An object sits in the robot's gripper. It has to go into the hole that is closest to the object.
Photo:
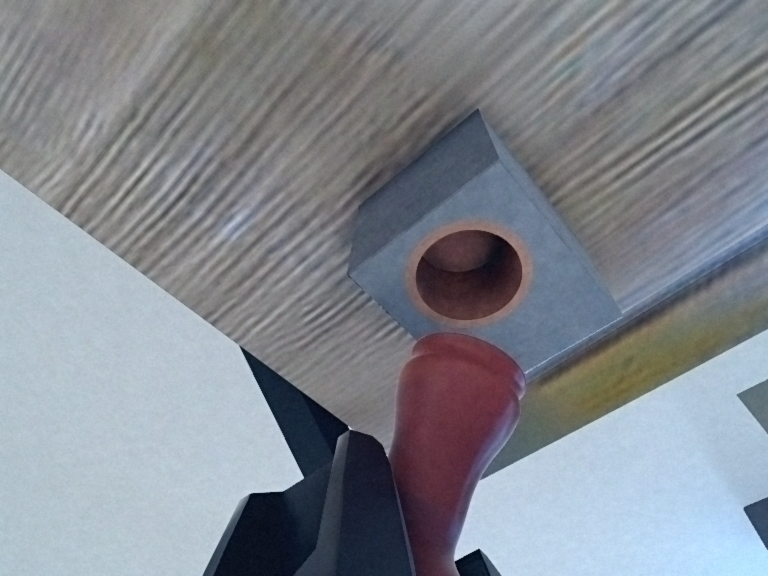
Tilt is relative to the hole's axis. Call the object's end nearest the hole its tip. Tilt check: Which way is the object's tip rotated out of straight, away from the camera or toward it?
The tip is rotated 11.7° toward the camera.

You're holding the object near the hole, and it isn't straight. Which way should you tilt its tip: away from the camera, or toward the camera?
away

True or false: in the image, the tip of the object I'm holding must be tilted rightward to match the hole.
False

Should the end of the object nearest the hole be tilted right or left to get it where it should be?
left

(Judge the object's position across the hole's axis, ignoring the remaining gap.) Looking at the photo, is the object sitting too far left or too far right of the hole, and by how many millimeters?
Too far left, 3.6 mm

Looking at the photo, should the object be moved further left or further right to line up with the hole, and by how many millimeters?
Further right, 3.6 mm

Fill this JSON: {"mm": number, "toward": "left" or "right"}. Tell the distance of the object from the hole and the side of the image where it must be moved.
{"mm": 3.6, "toward": "right"}
